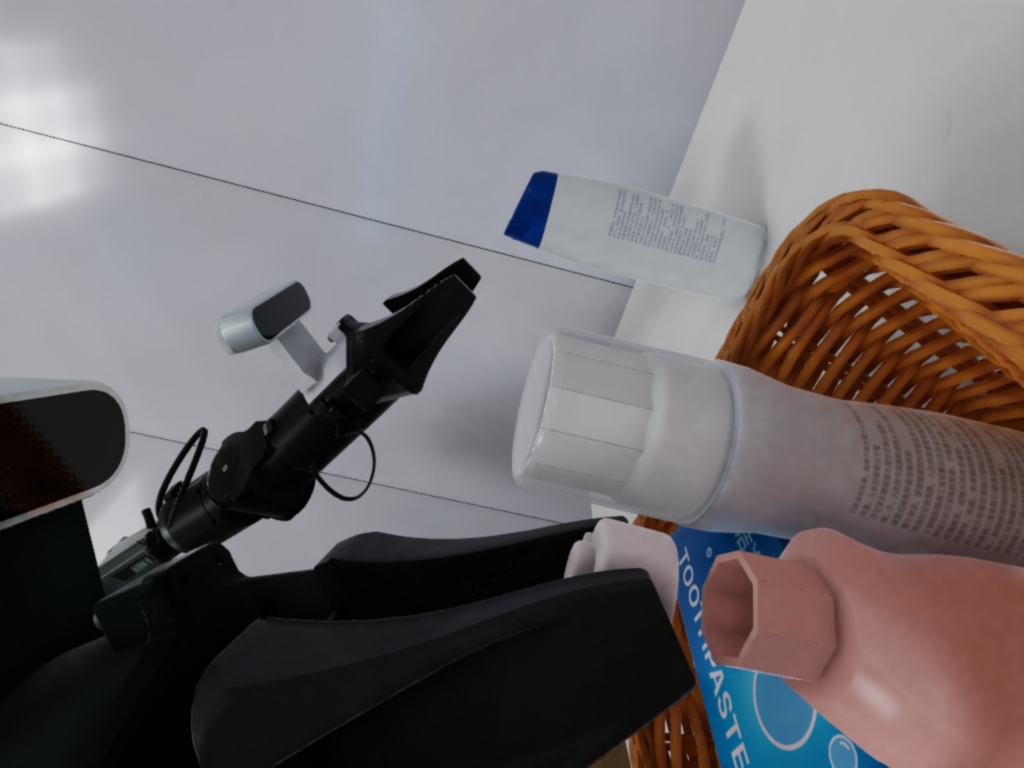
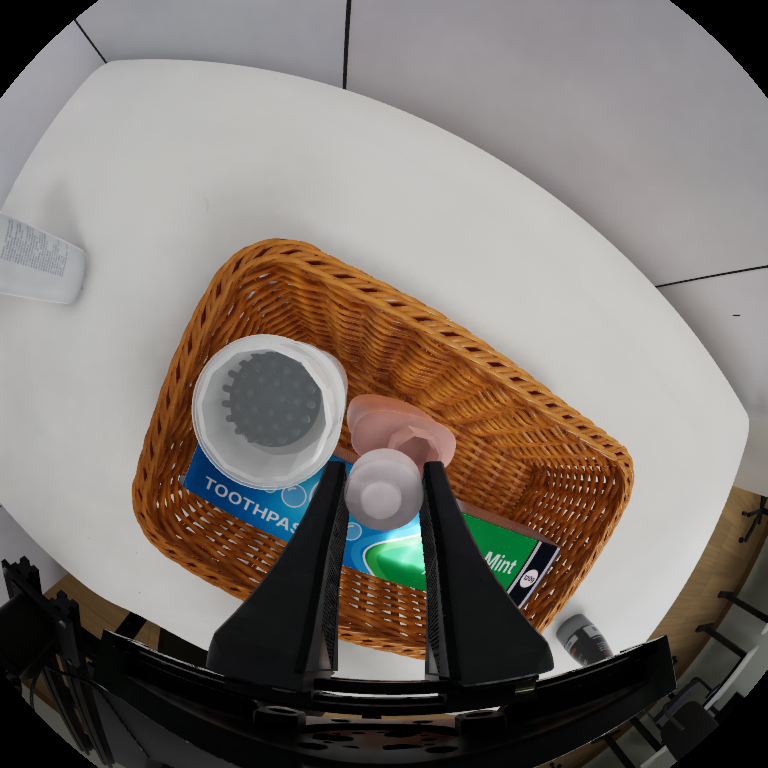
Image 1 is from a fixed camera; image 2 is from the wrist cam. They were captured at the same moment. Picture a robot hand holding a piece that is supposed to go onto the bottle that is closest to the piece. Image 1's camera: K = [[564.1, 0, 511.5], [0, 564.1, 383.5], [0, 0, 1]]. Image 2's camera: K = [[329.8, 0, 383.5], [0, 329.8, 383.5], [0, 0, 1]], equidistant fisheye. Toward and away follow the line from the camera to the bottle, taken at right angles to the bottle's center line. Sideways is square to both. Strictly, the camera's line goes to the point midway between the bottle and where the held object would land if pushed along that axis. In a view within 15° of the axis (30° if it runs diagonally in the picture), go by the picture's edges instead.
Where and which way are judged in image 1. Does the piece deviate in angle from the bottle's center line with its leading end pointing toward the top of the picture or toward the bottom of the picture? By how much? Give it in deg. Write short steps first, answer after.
Leading end at [658, 598]
10 mm back along its center line: [609, 585]
If it were straight, that would be at [610, 589]
The difference has a component of 3.4 px toward the top of the picture
At about 5.29 px/mm, that's 3.4 / 5.29 = 0.6 mm
Its tail end leans asin(0.6 / 10) = 3° that way, so its leading end points toward the bottom of the picture
Answer: Down, 3 degrees

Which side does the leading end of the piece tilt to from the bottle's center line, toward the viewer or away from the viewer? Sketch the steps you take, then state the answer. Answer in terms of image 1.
Leading end at [658, 598]
10 mm back along its center line: [609, 585]
If it were straight, that would be at [610, 589]
The difference has a component of 2.2 px away from the viewer
At about 1.67 px/mm, that's 2.2 / 1.67 = 1.3 mm
Its tail end leans asin(1.3 / 10) = 7° that way, so its leading end points toward the viewer
Answer: Toward

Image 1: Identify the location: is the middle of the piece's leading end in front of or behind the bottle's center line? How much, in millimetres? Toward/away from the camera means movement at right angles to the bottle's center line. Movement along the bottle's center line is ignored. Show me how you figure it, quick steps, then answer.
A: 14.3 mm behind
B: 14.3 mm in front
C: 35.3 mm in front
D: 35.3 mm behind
Image 1: leading end at [658, 598], bottle at [727, 607]
Image 2: leading end at [384, 481], bottle at [417, 458]
Let g be the gap along the axis, d the offset away from image 1's camera, and s the offset downward in image 1
s ≈ 0.8 mm
In image 1 it looks 12.8 mm out along the axis: 0.87 g + 0.49 d = 12.8
In image 2 it looks -14.1 mm across the axis (right is positive): -0.97 d - 0.24 s = -14.1
Solving: g = 6.6 mm, d = 14.3 mm
Answer: A

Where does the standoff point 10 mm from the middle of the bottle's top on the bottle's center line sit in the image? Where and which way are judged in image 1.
[674, 597]

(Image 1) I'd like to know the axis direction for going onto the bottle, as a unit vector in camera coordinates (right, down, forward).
[0.97, 0.23, 0.10]

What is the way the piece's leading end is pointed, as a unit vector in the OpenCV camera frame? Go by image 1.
[0.97, 0.25, -0.05]

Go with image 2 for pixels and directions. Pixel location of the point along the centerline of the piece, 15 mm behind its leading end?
[383, 497]

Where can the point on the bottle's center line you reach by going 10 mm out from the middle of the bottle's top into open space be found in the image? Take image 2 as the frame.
[423, 466]

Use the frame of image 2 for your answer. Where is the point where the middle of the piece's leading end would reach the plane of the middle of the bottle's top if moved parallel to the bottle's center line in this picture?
[382, 475]

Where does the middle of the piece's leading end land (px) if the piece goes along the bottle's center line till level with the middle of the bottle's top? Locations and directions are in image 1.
[689, 604]
